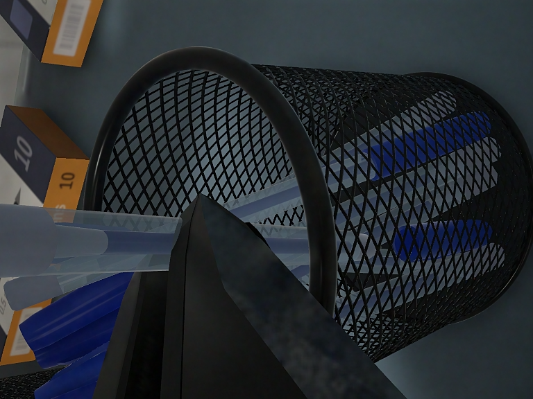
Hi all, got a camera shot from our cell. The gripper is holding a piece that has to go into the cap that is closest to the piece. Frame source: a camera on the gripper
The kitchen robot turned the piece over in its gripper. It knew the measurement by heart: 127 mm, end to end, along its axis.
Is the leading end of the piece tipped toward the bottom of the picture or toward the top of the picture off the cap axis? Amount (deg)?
3.1 deg down
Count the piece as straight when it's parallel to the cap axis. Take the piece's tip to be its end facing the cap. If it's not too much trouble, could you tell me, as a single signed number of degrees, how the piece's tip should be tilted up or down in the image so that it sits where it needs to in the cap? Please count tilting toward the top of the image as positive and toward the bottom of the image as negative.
+3.1°
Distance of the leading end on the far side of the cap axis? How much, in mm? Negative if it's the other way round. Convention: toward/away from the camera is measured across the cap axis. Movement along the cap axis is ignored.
6.4
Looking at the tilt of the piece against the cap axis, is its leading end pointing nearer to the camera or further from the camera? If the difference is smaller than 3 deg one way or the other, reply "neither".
Further
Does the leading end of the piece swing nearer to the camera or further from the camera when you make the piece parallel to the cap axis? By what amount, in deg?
18.7 deg nearer
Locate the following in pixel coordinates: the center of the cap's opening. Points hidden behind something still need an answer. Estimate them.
[406, 243]
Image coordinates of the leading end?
[380, 247]
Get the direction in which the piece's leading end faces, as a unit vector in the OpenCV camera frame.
[0.48, 0.07, 0.88]
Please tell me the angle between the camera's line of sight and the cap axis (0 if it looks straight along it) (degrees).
34.6
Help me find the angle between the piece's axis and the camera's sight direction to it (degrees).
18.5
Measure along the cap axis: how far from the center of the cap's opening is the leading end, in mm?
2.8 mm
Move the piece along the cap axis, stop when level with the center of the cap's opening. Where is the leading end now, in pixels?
[387, 246]
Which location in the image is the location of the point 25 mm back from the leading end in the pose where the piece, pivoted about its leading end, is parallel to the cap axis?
[317, 256]
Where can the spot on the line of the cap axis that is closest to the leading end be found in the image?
[400, 244]
